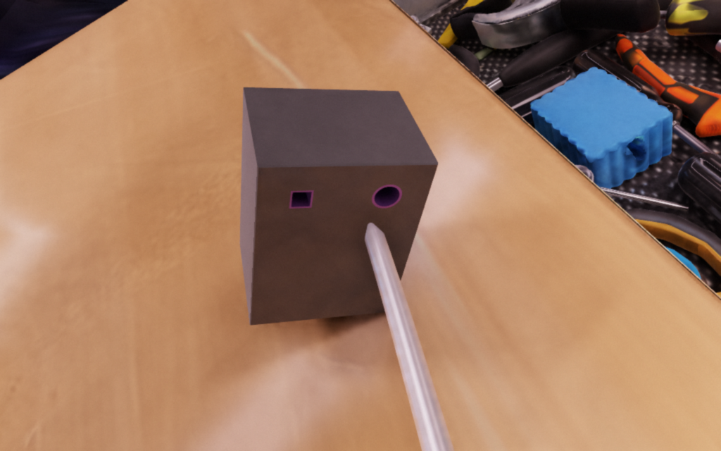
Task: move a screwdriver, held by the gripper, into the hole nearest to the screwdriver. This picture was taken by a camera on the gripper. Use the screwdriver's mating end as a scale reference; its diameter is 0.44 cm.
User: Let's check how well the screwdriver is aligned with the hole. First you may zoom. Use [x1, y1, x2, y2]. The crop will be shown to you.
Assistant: [240, 110, 470, 340]
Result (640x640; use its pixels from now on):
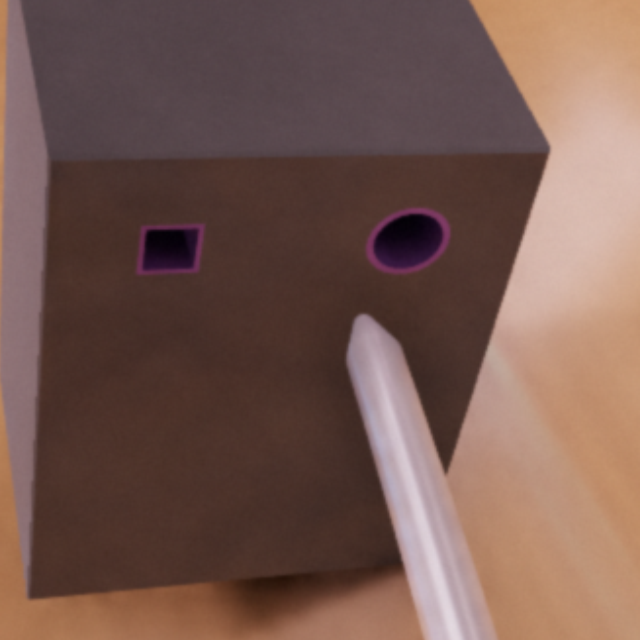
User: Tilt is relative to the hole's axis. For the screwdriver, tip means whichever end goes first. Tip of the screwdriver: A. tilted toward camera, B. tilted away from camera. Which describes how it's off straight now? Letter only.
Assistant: B
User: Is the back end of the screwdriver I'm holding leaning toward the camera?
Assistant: Yes.
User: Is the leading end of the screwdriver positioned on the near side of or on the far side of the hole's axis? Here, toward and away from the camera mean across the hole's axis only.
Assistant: near side
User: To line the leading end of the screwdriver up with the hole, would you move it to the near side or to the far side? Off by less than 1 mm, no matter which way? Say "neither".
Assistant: far side
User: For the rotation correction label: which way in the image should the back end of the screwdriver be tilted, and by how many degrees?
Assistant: Right, 1.6°
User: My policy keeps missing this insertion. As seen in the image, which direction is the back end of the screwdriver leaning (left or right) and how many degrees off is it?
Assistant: Left, 1.6 degrees
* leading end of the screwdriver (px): [363, 322]
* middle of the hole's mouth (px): [408, 241]
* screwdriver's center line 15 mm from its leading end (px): [402, 448]
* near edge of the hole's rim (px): [399, 216]
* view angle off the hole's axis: 44.6 deg
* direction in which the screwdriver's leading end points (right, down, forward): [-0.17, -0.60, 0.78]
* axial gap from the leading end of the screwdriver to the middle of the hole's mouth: 11 mm
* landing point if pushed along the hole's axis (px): [331, 234]
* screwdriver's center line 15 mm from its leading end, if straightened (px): [415, 464]
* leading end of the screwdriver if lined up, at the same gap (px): [444, 328]
